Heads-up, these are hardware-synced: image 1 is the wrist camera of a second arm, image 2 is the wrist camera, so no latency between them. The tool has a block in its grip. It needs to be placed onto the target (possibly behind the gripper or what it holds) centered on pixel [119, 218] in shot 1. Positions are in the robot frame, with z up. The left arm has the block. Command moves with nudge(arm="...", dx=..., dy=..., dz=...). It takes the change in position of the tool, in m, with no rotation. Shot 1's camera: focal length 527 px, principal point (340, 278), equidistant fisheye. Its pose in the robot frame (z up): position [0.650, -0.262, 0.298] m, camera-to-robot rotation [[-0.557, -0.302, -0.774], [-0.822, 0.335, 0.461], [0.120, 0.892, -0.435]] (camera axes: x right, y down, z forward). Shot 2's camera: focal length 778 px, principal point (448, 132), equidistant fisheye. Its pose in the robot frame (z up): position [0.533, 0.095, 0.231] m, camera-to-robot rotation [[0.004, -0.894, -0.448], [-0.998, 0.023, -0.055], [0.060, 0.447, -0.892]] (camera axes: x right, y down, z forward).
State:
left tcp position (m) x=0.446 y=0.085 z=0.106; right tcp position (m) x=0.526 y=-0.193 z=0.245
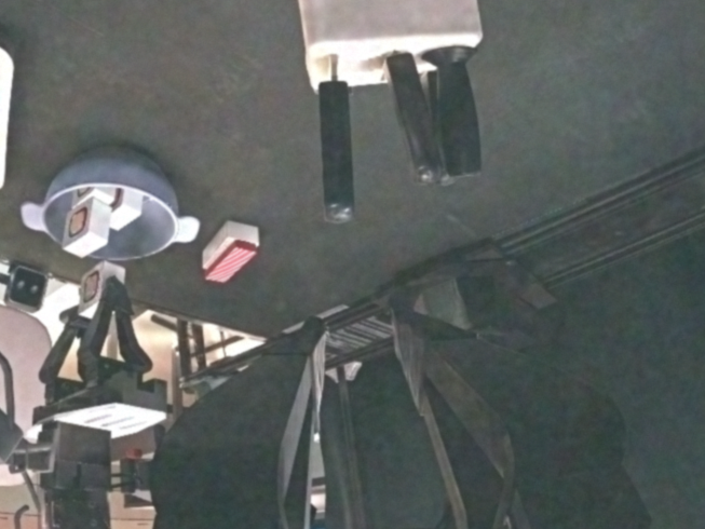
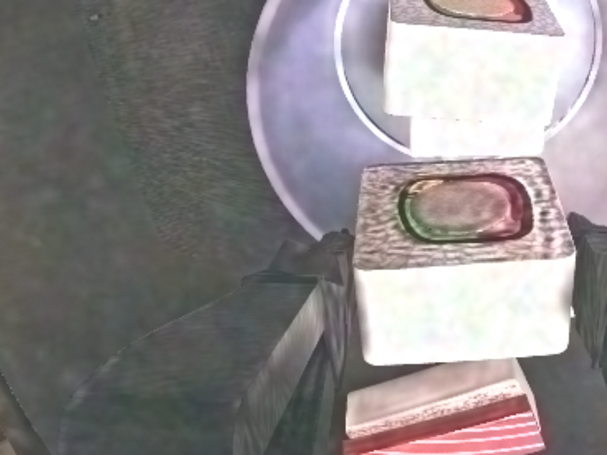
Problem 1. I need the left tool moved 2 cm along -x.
nudge(arm="left", dx=-0.020, dy=0.000, dz=0.000)
